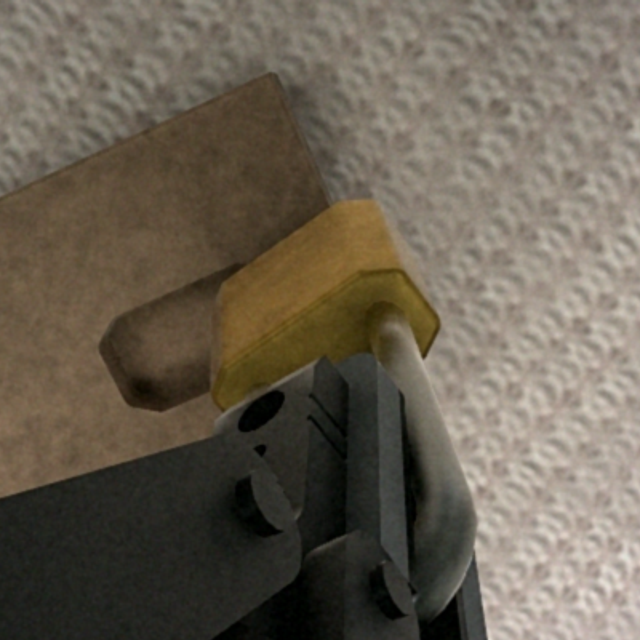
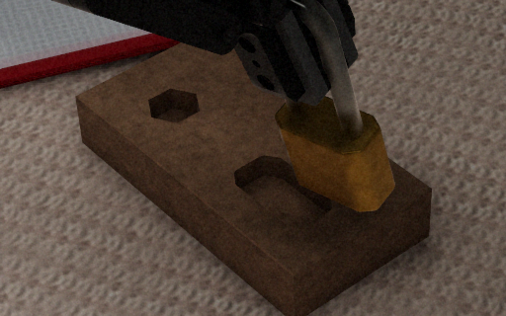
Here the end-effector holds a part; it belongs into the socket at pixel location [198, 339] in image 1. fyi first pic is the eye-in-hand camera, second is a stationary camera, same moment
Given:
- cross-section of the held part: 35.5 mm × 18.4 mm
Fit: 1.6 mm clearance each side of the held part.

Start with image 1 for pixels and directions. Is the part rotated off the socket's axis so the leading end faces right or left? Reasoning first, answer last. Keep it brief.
Leading end at (309, 279)
20 mm back along its center line: (319, 329)
If it were straight, that would be at (306, 301)
The difference has a component of 12.0 px right
At about 6.29 px/mm, that's 12.0 / 6.29 = 1.9 mm
Its rear end leans asin(1.9 / 20) = 5° that way, so its leading end points left
So: Left
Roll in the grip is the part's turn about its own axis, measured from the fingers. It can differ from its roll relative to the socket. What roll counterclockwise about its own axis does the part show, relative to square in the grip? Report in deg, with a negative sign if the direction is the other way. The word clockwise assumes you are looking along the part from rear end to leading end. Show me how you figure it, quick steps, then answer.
Across its leading end, its midline runs from (229, 334) to (392, 222)
Square in the fingers, that would run from (228, 333) to (393, 223)
So it's rolled about 1° counterclockwise
So: 1
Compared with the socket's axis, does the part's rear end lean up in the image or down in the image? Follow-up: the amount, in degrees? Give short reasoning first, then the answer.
Leading end at (309, 279)
20 mm back along its center line: (319, 329)
If it were straight, that would be at (306, 301)
The difference has a component of 28.5 px down in the image
At about 6.16 px/mm, that's 28.5 / 6.16 = 4.6 mm
Its rear end leans asin(4.6 / 20) = 13° that way, so its leading end points up in the image
So: Down, 13°
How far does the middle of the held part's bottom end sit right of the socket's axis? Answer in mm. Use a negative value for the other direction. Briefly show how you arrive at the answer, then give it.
Leading end at (309, 279), socket at (198, 339)
Gap along the axis ≈ 19.8 mm
Pushed straight in, it lands at (312, 261)
Its miss has a component of 115.4 px right
Scale that way ≈ 5.07 px/mm
Offset = 115.4 / 5.07 = 22.8 mm
So: 22.8
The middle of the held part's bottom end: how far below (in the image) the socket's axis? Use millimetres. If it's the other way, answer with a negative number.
-15.5
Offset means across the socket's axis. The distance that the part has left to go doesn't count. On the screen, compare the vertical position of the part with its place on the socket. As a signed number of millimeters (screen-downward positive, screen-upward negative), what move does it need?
+15.5 mm
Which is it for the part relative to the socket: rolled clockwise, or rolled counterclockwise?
Counterclockwise
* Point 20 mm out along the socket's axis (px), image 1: (184, 364)
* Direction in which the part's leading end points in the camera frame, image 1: [-0.10, -0.49, 0.87]
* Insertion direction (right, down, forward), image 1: [-0.01, -0.27, 0.96]
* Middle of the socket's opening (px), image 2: (282, 189)
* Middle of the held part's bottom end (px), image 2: (344, 180)
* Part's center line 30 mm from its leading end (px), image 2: (327, 123)
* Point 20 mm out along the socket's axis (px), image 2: (281, 147)
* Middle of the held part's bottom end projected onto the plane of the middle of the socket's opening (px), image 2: (343, 222)
